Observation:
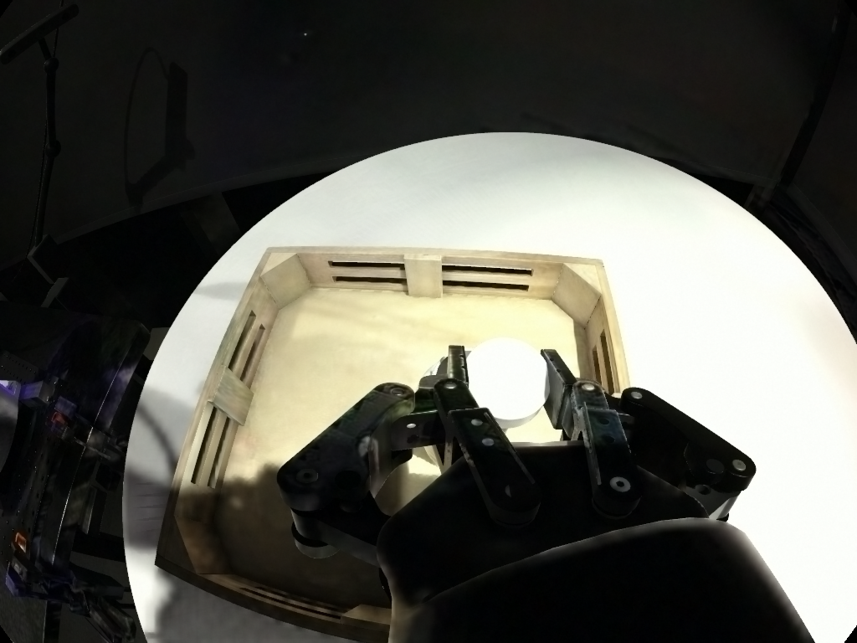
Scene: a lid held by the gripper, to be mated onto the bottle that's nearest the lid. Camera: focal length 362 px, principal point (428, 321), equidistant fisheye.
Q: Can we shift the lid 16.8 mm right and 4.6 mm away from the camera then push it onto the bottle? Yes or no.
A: No. That move goes the wrong way. Swing the lid's tail end 3.2° left, pivoting on its bottom. Shift the lid 16.8 mm left and 4.6 mm away from the camera. Then push it straight on.
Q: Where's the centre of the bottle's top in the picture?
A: (468, 378)
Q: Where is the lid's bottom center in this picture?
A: (503, 386)
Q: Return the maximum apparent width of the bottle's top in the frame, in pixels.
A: 72
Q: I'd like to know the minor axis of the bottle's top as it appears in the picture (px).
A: 64
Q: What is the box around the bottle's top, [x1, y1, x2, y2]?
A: [432, 347, 504, 412]
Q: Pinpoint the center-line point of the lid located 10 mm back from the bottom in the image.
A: (507, 377)
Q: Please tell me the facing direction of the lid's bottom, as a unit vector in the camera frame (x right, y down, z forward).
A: [0.00, 0.57, 0.82]
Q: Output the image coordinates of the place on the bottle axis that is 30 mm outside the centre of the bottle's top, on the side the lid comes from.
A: (471, 345)
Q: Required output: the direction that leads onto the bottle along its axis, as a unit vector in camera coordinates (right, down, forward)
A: [0.05, 0.58, 0.81]
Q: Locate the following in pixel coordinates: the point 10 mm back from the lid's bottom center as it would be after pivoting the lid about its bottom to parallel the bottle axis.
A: (506, 377)
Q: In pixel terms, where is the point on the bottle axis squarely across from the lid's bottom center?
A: (469, 371)
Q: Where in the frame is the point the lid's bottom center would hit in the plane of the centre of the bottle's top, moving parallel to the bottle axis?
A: (501, 392)
